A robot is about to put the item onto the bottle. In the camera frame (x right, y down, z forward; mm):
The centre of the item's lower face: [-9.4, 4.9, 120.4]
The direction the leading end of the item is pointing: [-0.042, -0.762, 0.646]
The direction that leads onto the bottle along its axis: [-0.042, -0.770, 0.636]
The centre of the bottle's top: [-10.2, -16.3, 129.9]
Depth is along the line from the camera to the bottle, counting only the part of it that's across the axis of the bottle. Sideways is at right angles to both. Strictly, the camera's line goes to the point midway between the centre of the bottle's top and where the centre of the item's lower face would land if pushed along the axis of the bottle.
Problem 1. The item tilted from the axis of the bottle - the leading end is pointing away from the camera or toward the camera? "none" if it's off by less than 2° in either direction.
none
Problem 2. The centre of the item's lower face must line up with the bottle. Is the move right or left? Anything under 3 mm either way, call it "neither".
neither
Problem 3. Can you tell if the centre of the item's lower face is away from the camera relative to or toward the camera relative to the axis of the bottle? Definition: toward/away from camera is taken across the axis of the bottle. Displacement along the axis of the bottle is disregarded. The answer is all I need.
Away
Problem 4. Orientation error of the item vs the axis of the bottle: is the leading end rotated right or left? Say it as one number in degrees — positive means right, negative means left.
0.1
